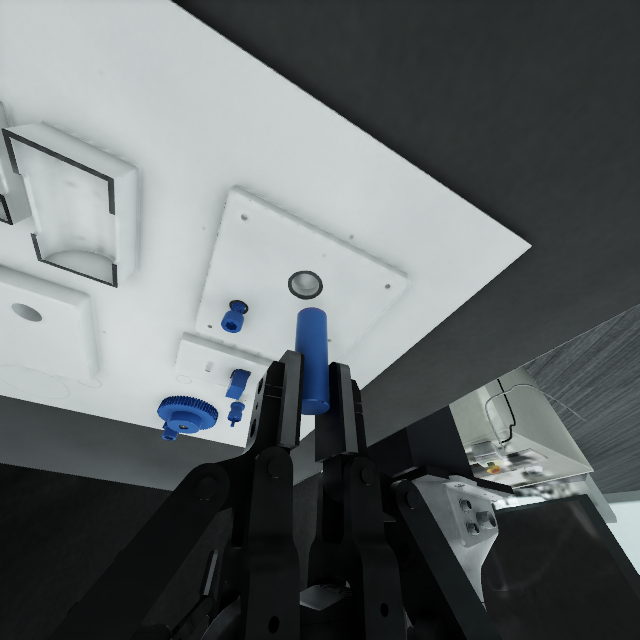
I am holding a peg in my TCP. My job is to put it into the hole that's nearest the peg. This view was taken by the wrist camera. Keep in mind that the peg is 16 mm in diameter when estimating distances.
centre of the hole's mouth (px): (305, 285)
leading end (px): (312, 316)
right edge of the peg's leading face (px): (326, 317)
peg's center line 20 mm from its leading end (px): (311, 348)
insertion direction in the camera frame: [0.03, -0.69, 0.73]
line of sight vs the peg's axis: 48.5°
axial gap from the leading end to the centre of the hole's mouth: 30 mm
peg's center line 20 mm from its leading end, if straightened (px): (309, 345)
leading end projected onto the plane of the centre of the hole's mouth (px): (314, 283)
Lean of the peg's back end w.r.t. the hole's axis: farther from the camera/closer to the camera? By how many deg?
5.4° farther
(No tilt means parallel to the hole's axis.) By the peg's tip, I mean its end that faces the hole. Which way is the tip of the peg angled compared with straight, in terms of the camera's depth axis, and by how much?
Toward the camera, 5.4°
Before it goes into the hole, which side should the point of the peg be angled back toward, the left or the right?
It should be angled back toward the right.
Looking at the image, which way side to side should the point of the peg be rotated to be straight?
Right
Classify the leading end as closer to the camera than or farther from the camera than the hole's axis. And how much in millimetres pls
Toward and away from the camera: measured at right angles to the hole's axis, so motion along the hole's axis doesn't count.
2 mm closer
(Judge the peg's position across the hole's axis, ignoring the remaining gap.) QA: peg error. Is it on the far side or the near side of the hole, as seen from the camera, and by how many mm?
Near side, 2 mm
